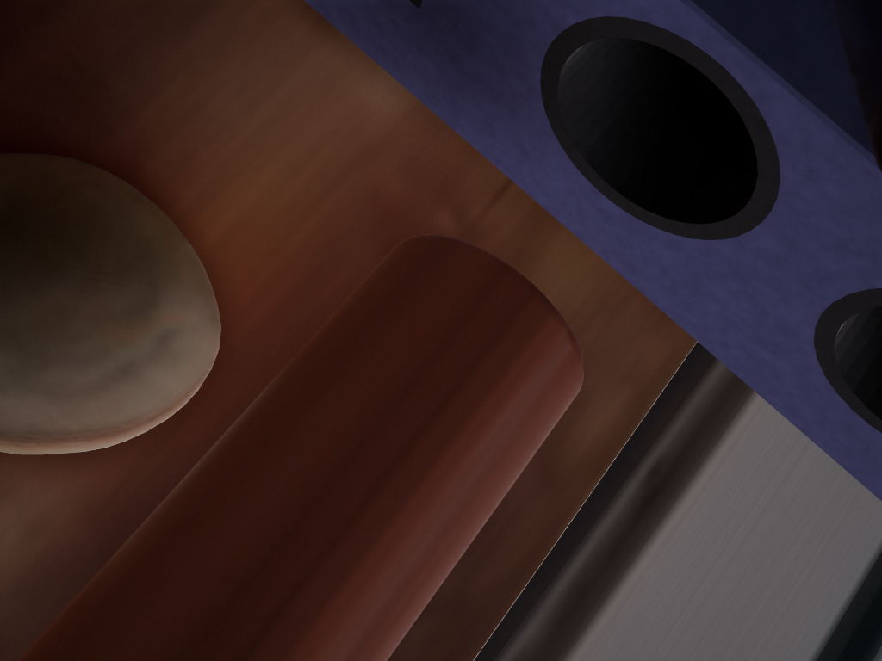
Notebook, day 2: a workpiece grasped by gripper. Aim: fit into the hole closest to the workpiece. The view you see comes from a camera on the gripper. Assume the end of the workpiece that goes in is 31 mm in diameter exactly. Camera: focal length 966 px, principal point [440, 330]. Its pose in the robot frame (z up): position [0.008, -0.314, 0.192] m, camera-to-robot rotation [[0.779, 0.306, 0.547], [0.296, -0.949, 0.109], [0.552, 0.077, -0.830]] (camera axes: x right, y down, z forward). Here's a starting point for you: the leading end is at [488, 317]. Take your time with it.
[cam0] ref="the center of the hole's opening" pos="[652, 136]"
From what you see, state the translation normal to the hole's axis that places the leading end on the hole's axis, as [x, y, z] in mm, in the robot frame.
[-2.4, 1.3, 6.0]

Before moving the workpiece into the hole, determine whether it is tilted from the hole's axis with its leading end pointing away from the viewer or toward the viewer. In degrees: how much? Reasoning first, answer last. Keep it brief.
Leading end at [488, 317]
30 mm back along its center line: [349, 489]
If it were straight, that would be at [338, 486]
The difference has a component of 3.5 px toward the viewer
At about 1.45 px/mm, that's 3.5 / 1.45 = 2.4 mm
Its rear end leans asin(2.4 / 30) = 5° that way, so its leading end points away from the viewer
So: 5° away

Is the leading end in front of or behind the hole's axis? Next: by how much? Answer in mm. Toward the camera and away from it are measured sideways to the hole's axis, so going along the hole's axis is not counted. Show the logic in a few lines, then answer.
Leading end at [488, 317], hole at [652, 136]
Gap along the axis ≈ 34.1 mm
Pushed straight in, it lands at [630, 155]
Its miss has a component of 28.2 px away from the viewer
Scale that way ≈ 4.31 px/mm
Offset = 28.2 / 4.31 = 6.5 mm
So: 6.5 mm behind

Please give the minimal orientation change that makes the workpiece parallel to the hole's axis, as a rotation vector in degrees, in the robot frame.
[5, -2, 0]

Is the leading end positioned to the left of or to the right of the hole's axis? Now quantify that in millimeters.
0.5 mm left

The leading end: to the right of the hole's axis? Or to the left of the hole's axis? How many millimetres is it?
0.5 mm left

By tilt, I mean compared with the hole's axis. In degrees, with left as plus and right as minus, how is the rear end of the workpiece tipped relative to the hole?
-2°
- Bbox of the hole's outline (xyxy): [558, 37, 757, 223]
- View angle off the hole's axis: 53°
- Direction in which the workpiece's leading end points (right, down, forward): [0.58, -0.70, 0.43]
